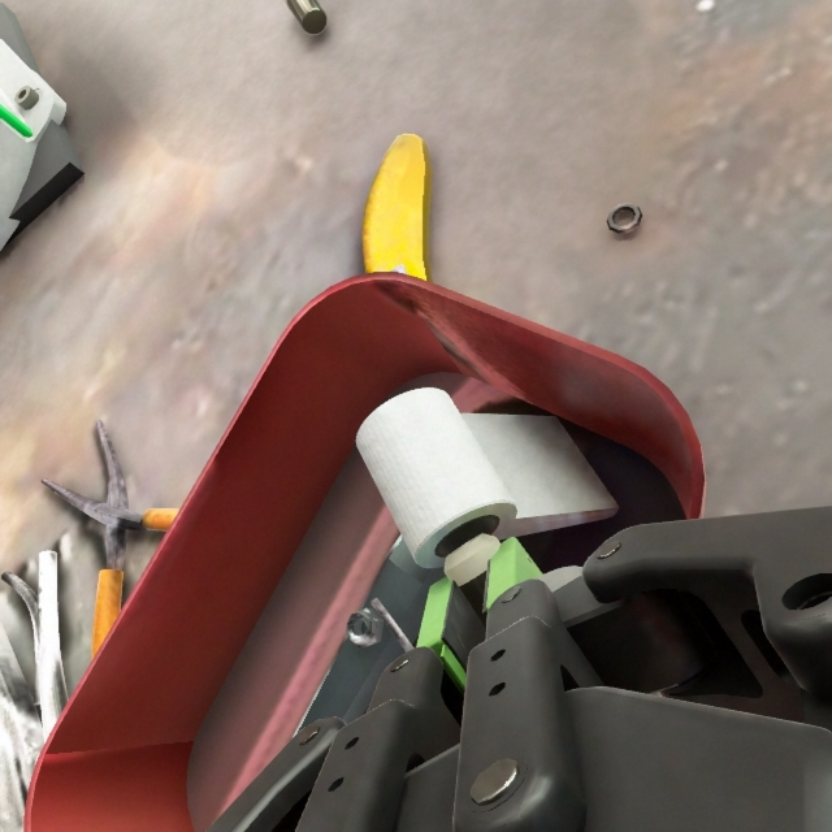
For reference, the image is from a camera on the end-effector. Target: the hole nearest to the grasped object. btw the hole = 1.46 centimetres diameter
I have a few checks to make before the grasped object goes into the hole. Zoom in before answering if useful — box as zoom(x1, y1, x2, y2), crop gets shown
zoom(390, 480, 530, 620)
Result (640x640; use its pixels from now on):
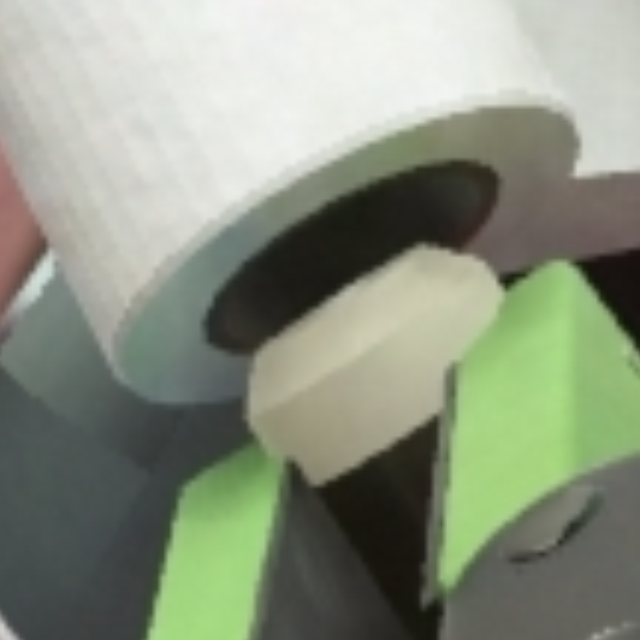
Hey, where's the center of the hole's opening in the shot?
(353, 259)
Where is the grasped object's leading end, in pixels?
(339, 299)
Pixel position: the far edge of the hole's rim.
(377, 303)
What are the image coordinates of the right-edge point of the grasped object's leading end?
(446, 229)
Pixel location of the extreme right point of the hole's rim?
(480, 188)
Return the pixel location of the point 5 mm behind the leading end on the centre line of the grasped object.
(394, 385)
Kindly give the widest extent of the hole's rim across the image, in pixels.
289
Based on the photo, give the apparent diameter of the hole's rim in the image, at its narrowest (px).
102
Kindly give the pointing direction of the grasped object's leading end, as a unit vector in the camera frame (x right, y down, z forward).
[-0.54, -0.83, 0.13]
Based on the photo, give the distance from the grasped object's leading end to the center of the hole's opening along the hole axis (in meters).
0.0024
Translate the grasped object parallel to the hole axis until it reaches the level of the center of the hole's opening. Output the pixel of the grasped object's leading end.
(317, 260)
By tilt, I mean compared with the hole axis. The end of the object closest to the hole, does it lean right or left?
It leans left.
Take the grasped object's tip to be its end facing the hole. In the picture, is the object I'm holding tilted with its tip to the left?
Yes
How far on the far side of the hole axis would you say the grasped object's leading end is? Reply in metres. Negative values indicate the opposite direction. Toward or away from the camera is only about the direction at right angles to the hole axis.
-0.0024
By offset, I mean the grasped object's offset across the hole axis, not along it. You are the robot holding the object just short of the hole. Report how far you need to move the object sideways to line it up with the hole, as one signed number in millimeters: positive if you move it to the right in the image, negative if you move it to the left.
+1.6 mm
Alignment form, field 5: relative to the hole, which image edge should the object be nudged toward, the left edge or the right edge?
Right edge
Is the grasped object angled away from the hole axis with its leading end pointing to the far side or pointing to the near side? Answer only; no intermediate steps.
near side
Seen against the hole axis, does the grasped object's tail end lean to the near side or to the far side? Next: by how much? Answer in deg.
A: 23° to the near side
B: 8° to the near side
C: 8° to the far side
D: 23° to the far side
D
